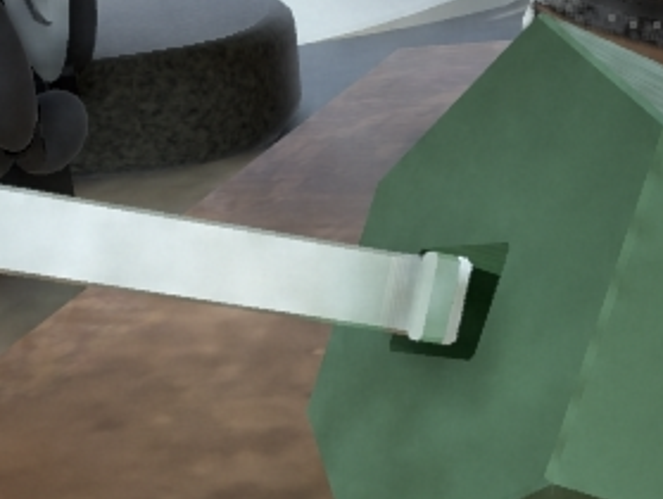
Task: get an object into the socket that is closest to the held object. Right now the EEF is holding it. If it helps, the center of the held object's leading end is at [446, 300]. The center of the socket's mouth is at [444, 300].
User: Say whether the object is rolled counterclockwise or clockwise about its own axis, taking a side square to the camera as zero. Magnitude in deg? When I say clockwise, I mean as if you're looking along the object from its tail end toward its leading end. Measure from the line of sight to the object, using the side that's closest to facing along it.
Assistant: counterclockwise, 1°

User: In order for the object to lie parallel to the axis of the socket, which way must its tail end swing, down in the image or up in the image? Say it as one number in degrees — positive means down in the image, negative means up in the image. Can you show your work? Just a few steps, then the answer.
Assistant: Leading end at [446, 300]
30 mm back along its center line: [168, 255]
If it were straight, that would be at [180, 208]
The difference has a component of 48.6 px down in the image
At about 10.67 px/mm, that's 48.6 / 10.67 = 4.6 mm
Its tail end leans asin(4.6 / 30) = 9° that way, so its leading end points up in the image
Final answer: -9

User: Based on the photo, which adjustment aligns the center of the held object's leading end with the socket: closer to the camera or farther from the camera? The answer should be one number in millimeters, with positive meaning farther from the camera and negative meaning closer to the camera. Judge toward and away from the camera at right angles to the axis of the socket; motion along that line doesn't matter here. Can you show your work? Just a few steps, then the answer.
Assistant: Leading end at [446, 300], socket at [444, 300]
Gap along the axis ≈ 4.6 mm
Pushed straight in, it lands at [484, 313]
Its miss has a component of 41.7 px closer to the camera
Scale that way ≈ 4.58 px/mm
Offset = 41.7 / 4.58 = 9.1 mm
Final answer: 9.1
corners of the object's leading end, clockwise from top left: [427, 257], [485, 261], [467, 347], [411, 335]
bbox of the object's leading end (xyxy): [411, 257, 485, 347]
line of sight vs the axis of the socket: 62°
